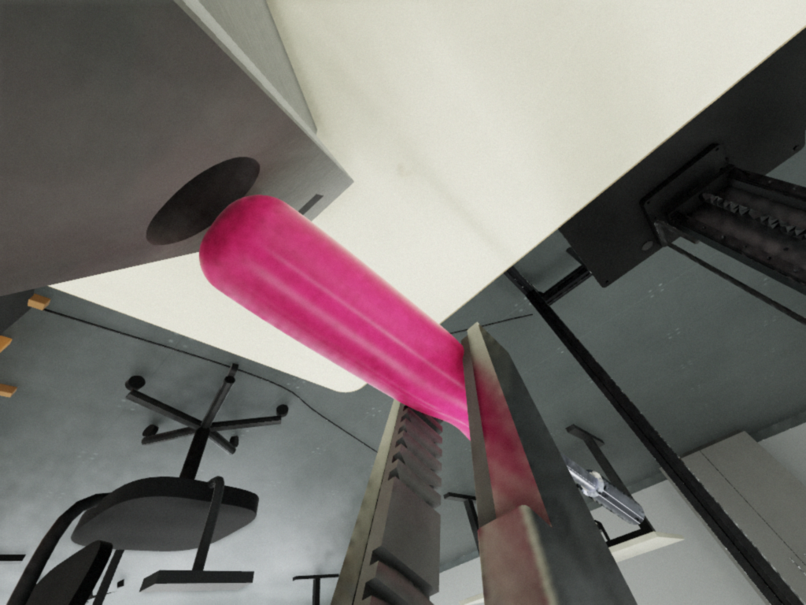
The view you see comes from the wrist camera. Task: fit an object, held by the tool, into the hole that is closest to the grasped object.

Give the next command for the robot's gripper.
Swing the object's tail end 11 degrees down in the image and 4 degrees toward the camera, pivoting on its leading end. Move the object 0.11 cm up in the image and 0.34 cm toward the camera. Then slide it straight in.
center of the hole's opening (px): (208, 202)
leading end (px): (216, 219)
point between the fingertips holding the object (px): (449, 373)
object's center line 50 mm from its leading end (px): (409, 355)
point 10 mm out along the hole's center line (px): (252, 246)
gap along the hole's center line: 0.19 cm
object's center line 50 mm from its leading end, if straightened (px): (390, 391)
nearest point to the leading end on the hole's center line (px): (217, 211)
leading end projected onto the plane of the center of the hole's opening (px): (208, 211)
